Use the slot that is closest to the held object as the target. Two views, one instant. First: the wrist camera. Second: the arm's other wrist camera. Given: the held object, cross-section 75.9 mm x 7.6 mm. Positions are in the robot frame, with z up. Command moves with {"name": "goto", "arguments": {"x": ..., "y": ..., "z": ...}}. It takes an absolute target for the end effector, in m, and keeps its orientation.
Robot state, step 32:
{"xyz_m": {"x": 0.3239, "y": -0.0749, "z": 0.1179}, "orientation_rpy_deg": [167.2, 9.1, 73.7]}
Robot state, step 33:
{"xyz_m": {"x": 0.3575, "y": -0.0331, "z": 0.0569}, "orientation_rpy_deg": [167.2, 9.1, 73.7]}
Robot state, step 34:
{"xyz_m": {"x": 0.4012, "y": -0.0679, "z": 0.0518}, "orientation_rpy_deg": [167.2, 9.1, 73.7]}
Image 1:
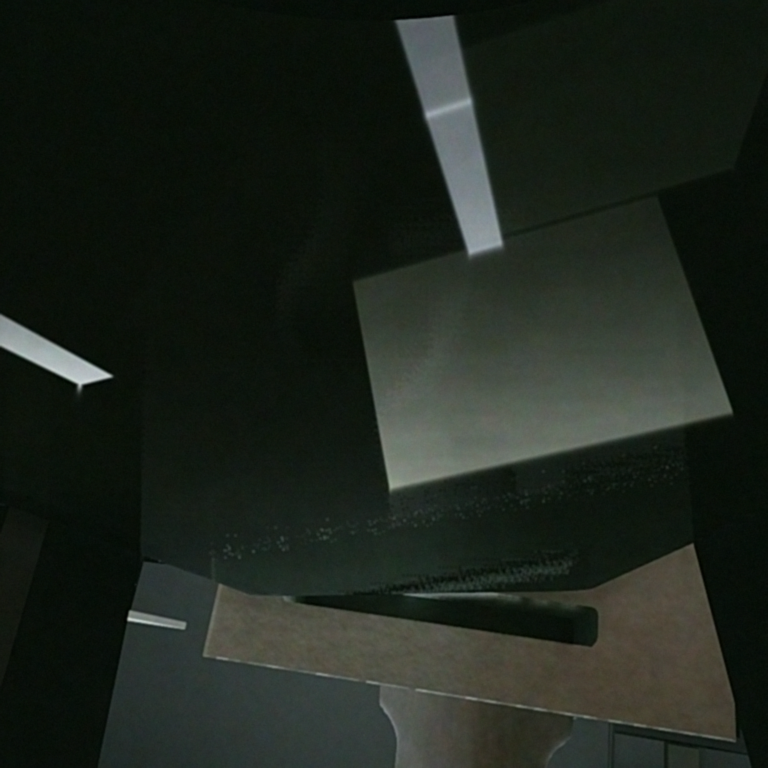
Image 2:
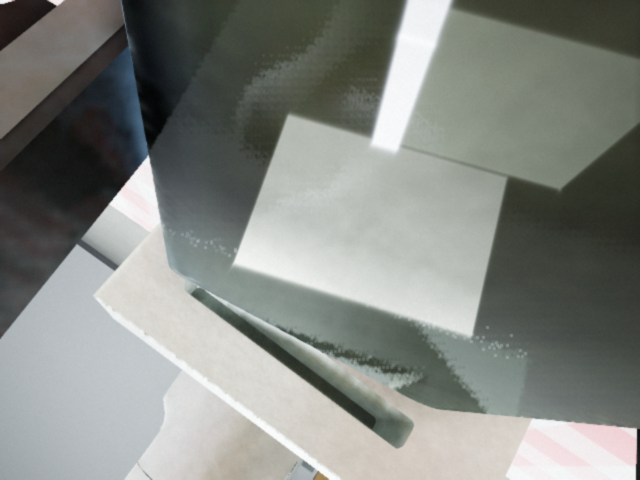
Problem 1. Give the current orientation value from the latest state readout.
[167.2, 9.1, 73.7]

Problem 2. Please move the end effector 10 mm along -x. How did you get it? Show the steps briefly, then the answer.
Now at {"x": 0.4012, "y": -0.0679, "z": 0.0518}
Move by {"x": -0.0100, "y": 0.0000, "z": 0.0000}
x: 0.4012 - 0.0100 = 0.3912
y: -0.0679 + 0.0000 = -0.0679
z: 0.0518 + 0.0000 = 0.0518
Answer: {"name": "goto", "arguments": {"x": 0.3912, "y": -0.0679, "z": 0.0518}}

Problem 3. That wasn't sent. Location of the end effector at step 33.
{"x": 0.3575, "y": -0.0331, "z": 0.0569}
